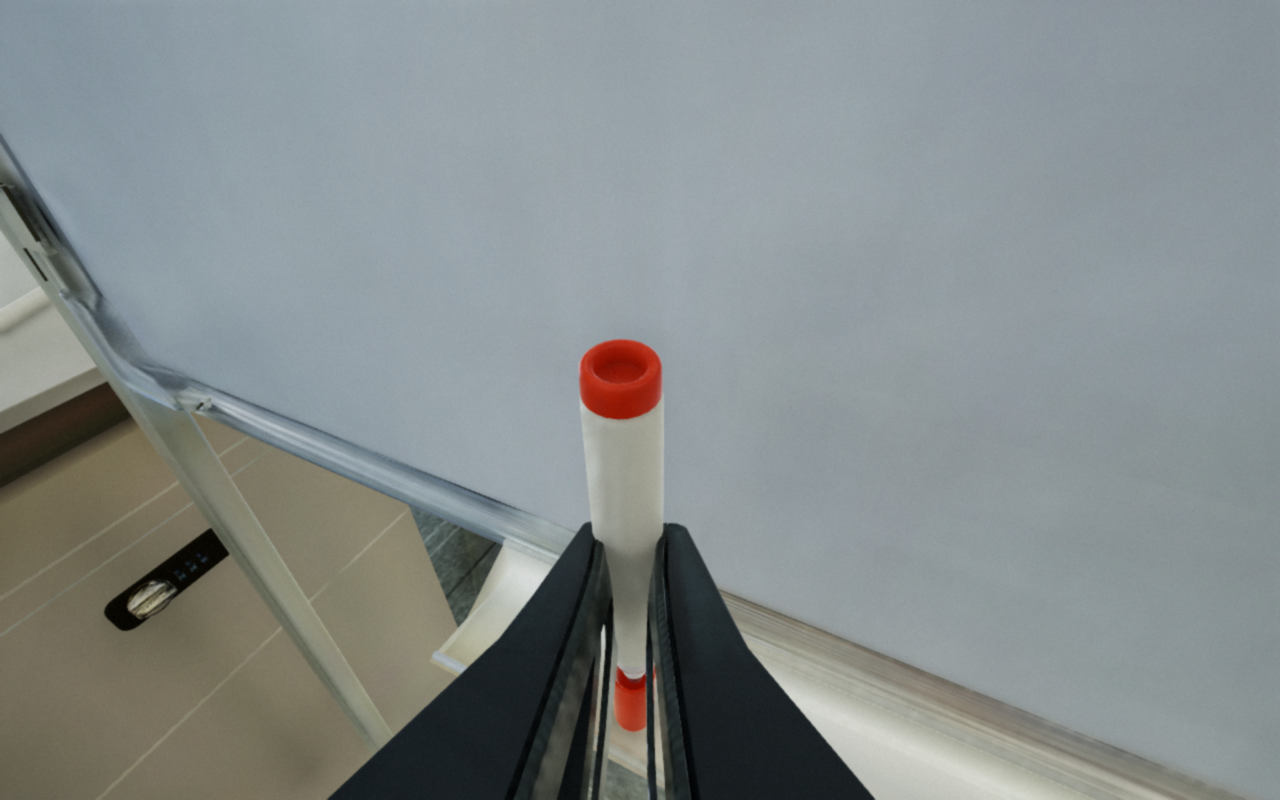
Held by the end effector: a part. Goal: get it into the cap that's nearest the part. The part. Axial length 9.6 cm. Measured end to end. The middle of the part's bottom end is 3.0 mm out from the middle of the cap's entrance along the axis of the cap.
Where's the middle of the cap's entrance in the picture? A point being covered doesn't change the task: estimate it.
[633, 670]
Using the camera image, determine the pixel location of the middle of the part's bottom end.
[634, 679]
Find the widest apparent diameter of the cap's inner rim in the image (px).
37 px
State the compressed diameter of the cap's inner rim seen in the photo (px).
36 px
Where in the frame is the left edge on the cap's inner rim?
[615, 671]
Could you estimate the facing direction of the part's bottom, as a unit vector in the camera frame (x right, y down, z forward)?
[0.01, 0.73, 0.69]
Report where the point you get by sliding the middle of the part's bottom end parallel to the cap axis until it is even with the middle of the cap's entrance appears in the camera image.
[635, 685]
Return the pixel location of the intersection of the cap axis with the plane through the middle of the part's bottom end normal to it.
[633, 664]
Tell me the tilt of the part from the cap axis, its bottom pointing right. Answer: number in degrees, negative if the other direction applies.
+0.4
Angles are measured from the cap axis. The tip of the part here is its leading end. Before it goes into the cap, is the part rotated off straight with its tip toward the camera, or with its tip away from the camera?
It's rotated with its tip away from the camera.
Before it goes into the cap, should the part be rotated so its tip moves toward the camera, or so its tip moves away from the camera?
It should be rotated so its tip moves toward the camera.
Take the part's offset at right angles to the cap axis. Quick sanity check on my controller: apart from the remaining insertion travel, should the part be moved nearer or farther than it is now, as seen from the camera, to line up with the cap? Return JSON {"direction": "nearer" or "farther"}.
{"direction": "farther"}
